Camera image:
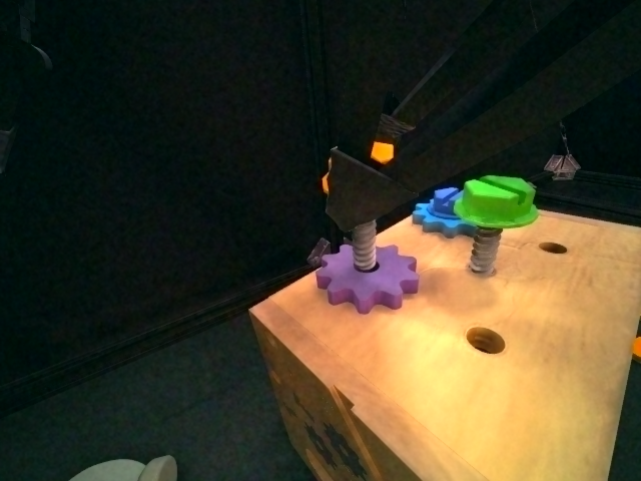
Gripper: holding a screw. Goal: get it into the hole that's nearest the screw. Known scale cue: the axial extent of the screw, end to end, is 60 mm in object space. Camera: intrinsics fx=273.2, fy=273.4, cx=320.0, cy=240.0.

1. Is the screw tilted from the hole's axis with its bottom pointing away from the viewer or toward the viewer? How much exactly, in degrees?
10.9 degrees away
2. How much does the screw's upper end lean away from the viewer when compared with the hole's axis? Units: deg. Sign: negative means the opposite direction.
-10.9
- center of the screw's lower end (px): (365, 262)
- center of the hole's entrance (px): (366, 265)
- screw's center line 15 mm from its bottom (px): (364, 240)
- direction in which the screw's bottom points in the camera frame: [0.12, 0.77, 0.62]
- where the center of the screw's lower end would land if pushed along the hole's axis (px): (365, 265)
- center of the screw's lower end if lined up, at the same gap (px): (366, 262)
